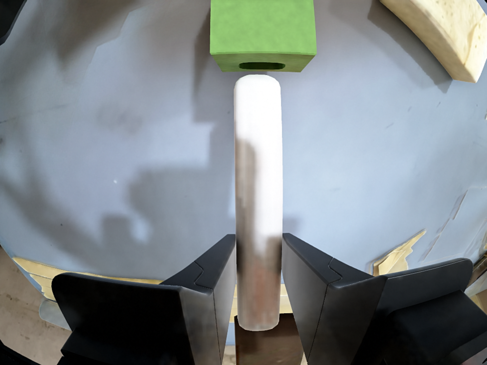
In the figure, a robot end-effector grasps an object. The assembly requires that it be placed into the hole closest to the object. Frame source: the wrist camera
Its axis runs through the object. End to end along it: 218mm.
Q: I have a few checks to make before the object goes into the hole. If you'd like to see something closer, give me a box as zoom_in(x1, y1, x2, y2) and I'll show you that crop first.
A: zoom_in(100, 20, 340, 260)
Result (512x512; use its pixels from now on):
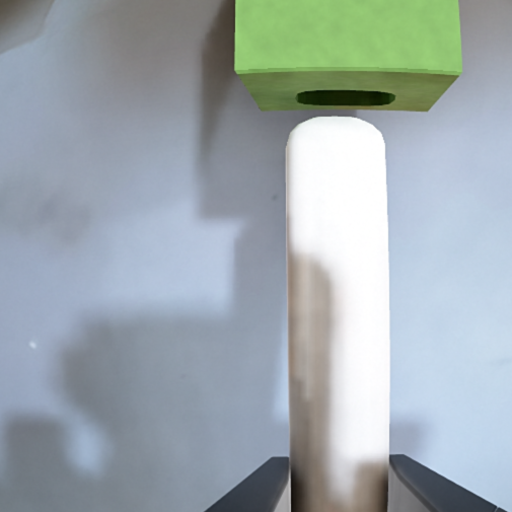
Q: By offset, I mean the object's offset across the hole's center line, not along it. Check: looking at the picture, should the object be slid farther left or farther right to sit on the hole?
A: Farther right
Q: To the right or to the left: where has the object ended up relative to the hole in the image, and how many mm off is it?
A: To the left, 2.3 mm
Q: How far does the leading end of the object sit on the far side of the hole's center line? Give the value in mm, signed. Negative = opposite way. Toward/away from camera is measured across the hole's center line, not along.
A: -0.5
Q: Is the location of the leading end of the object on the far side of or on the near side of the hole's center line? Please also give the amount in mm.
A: Near side, 0.5 mm
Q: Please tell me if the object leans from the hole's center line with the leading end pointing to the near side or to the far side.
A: Far side
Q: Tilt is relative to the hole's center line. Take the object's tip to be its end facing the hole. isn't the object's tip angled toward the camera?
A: no
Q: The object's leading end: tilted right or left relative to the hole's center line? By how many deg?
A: Left, 1°
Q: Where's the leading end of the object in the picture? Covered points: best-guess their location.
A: (334, 119)
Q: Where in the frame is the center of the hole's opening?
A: (345, 98)
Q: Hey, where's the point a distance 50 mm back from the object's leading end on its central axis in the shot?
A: (338, 363)
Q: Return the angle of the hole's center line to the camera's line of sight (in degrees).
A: 76°
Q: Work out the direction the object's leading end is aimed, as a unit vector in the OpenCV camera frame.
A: [-0.01, -1.00, -0.05]
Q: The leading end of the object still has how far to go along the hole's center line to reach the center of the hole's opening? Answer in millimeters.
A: 4.6 mm
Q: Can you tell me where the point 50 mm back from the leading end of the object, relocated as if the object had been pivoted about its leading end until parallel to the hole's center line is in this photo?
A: (335, 356)
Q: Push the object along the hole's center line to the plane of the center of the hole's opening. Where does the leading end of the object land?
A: (334, 97)
